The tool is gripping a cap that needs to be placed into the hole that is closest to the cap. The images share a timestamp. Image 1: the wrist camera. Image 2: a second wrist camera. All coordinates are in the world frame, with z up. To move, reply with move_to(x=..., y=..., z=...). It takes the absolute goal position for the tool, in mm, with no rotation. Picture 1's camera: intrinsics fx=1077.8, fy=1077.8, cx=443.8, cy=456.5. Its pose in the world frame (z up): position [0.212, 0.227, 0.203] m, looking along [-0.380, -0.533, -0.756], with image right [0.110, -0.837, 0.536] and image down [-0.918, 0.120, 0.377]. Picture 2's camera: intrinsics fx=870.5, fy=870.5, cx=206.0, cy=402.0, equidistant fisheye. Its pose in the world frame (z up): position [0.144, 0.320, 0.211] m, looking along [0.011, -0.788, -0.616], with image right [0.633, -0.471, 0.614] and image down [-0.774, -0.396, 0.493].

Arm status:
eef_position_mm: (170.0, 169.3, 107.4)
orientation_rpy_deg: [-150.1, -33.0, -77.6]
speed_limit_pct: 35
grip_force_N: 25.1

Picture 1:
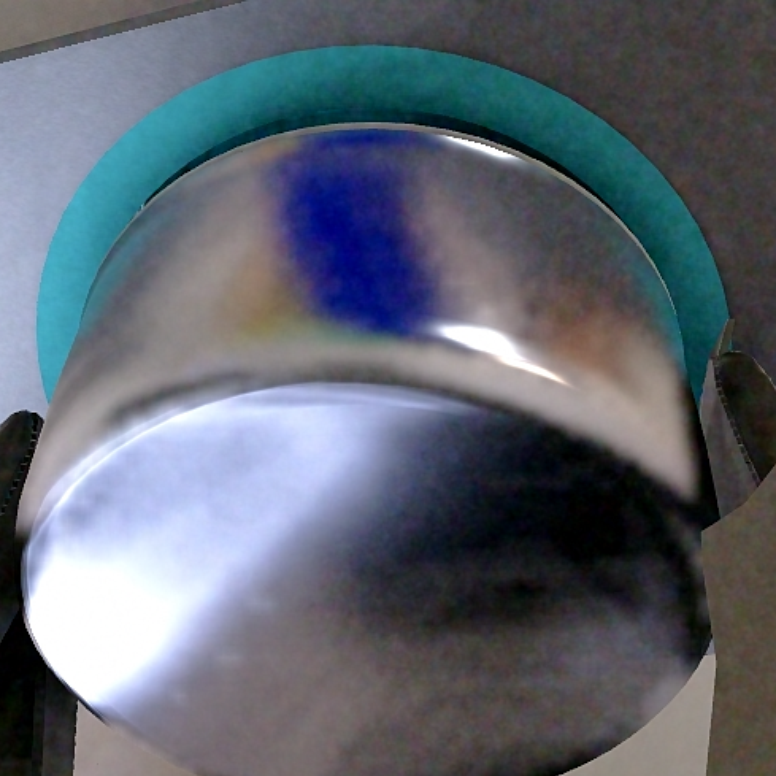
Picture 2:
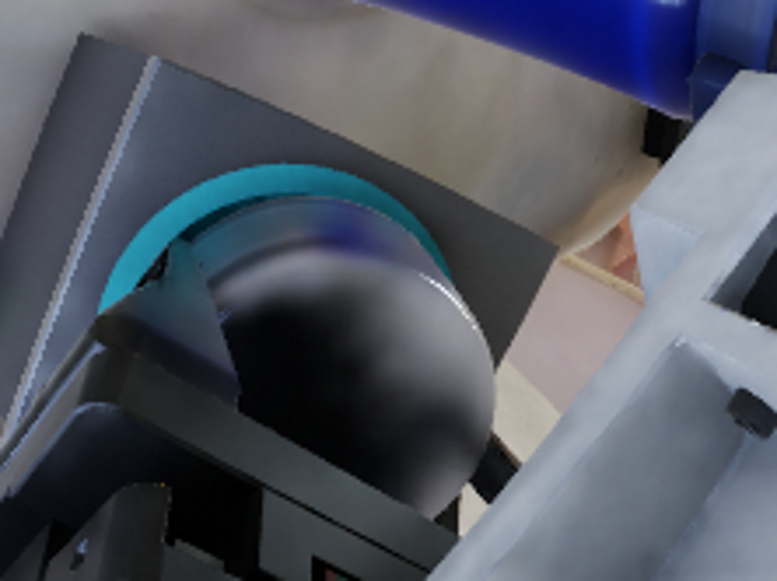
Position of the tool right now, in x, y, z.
(170.0, 169.3, 107.4)

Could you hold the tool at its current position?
move_to(x=170.0, y=169.3, z=107.4)

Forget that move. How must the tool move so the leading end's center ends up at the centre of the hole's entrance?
move_to(x=167.4, y=166.2, z=102.4)
